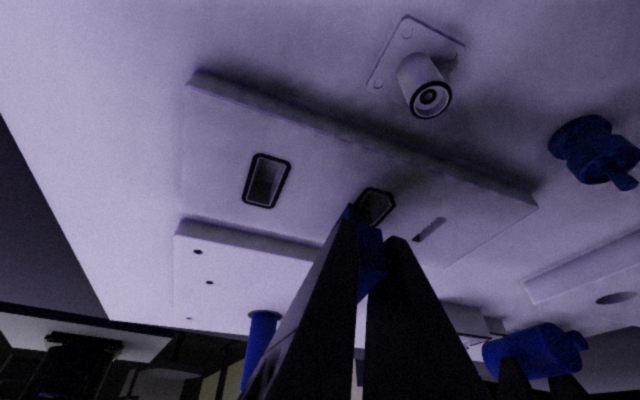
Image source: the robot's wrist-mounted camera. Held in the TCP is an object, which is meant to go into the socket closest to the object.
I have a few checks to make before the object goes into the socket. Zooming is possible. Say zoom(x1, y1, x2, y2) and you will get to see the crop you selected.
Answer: zoom(290, 160, 420, 290)
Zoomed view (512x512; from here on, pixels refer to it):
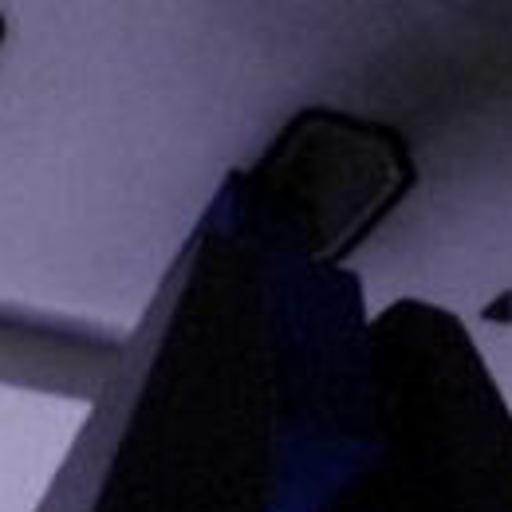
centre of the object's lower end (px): (232, 243)
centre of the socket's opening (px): (310, 205)
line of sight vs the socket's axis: 51°
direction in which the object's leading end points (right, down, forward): [0.06, -0.66, 0.75]
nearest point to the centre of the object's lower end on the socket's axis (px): (312, 216)
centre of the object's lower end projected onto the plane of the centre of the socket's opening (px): (231, 232)
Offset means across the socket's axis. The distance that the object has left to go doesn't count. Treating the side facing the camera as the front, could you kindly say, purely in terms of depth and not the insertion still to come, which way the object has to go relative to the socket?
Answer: Toward the front
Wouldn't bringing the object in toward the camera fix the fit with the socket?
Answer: Yes
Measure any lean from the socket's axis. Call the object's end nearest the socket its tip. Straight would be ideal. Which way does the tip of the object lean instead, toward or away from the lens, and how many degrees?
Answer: Away from the lens, 8°
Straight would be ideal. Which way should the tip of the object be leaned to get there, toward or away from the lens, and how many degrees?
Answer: Toward the lens, 8°
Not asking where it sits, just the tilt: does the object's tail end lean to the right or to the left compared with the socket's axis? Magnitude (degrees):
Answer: 2° left
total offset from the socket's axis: 8 mm
